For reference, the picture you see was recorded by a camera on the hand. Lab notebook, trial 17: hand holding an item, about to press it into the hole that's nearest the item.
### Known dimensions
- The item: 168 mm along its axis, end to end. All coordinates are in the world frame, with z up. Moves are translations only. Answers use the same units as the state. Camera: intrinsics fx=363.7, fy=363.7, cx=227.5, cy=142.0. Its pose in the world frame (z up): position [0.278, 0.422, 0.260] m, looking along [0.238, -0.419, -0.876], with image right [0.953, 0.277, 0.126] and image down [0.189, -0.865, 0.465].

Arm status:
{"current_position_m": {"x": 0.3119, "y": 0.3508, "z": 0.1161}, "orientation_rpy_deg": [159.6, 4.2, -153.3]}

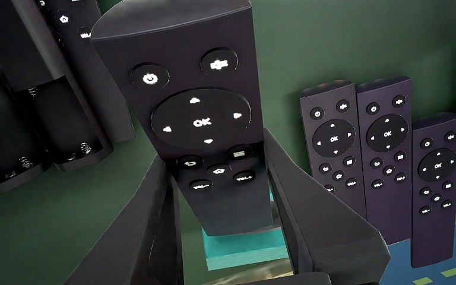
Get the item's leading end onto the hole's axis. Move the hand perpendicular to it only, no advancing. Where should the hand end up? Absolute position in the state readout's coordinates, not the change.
{"x": 0.3245, "y": 0.3584, "z": 0.1120}
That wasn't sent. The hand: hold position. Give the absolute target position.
{"x": 0.3119, "y": 0.3508, "z": 0.1161}
